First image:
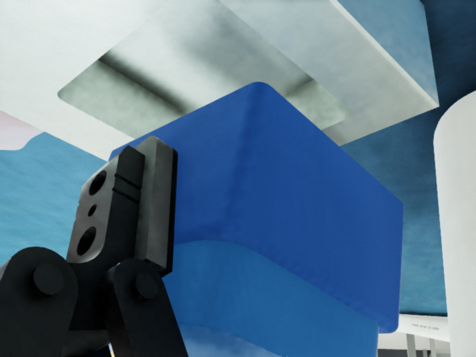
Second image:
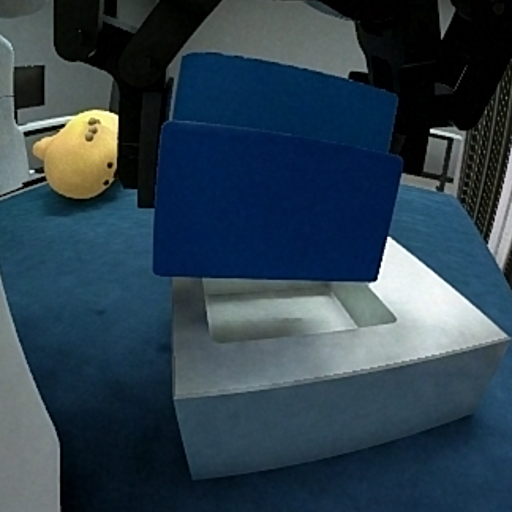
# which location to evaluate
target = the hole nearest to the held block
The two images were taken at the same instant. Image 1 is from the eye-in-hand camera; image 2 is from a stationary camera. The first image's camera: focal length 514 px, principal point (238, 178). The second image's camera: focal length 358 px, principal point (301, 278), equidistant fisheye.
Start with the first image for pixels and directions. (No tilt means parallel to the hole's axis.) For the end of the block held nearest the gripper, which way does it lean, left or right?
left

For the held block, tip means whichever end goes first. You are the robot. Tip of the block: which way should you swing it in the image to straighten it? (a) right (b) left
b

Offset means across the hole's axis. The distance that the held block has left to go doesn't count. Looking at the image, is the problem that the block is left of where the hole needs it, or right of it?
It's right of it.

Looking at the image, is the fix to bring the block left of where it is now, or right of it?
The fix is to bring it left.

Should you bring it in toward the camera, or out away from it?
In toward the camera

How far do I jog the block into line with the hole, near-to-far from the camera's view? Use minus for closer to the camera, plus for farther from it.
-5.0 mm

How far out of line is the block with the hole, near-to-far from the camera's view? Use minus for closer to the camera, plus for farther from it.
+5.0 mm
